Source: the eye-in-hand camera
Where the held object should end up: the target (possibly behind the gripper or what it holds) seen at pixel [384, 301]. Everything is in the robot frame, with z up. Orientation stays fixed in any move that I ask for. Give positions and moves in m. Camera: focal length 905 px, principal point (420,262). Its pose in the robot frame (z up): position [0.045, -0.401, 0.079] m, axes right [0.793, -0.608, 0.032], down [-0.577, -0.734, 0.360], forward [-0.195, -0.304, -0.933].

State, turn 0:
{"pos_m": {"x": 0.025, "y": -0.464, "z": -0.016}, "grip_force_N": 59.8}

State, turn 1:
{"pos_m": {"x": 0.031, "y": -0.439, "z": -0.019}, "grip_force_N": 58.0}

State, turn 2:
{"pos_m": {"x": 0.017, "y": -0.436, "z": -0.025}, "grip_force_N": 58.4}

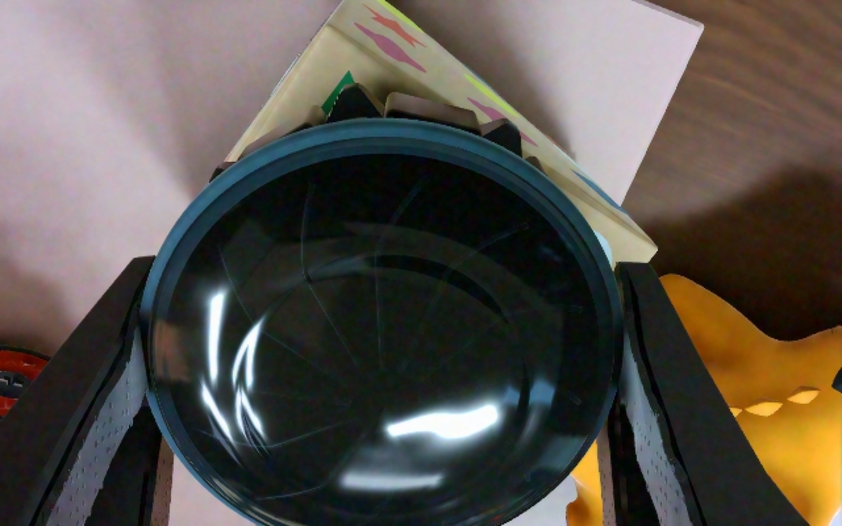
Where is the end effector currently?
{"x": 0.017, "y": -0.436, "z": -0.025}
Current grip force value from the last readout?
58.4 N
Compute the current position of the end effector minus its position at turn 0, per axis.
{"x": -0.008, "y": 0.028, "z": -0.009}
